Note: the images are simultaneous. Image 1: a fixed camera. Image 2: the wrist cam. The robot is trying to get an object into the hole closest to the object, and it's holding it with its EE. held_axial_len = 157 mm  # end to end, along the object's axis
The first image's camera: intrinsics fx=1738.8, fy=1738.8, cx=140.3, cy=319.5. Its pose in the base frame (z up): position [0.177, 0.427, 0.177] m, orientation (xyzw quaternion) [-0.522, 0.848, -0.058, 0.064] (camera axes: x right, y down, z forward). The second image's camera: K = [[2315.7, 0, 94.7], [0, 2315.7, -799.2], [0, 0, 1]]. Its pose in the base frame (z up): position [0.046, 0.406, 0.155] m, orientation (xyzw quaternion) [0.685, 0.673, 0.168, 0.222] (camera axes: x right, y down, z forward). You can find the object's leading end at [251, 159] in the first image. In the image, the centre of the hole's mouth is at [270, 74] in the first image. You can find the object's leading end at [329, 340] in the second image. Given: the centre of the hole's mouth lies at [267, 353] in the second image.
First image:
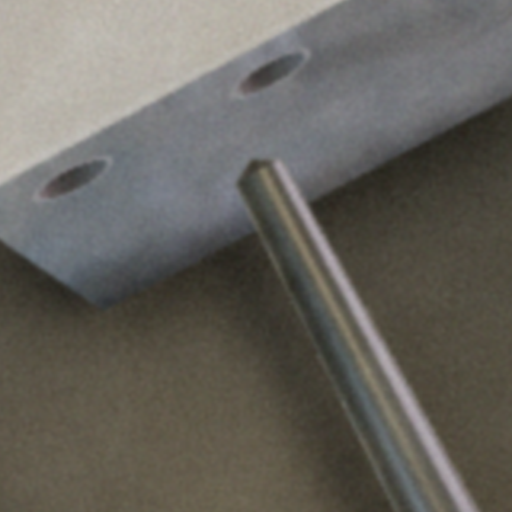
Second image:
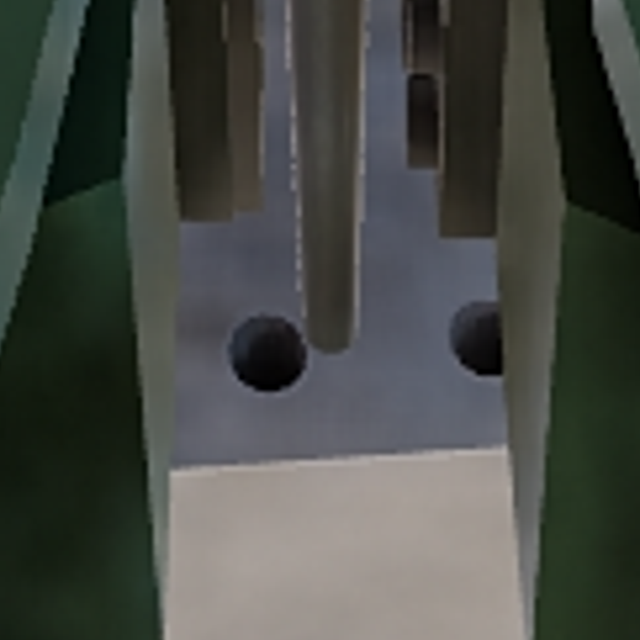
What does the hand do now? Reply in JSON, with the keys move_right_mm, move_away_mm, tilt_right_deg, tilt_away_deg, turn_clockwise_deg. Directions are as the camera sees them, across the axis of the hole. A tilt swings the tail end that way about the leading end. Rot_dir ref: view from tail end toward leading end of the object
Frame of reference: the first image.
{"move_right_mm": 4.1, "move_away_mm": 2.9, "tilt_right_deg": 0, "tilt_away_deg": -11, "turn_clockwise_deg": 0}
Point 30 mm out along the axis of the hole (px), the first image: [466, 439]
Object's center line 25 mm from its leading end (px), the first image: [414, 469]
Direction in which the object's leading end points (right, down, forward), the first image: [-0.47, -0.88, -0.02]
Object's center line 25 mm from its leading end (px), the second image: [326, 62]
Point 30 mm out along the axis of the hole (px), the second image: [268, 92]
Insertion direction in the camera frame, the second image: [0.04, 0.85, 0.53]
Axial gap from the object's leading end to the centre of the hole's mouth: 5.6 mm
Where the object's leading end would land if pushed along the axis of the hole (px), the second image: [328, 385]
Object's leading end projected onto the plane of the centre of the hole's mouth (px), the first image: [215, 91]
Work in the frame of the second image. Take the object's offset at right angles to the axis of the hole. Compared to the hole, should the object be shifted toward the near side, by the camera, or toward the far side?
Toward the far side, 2.2 mm.
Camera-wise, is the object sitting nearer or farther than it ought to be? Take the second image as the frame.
nearer
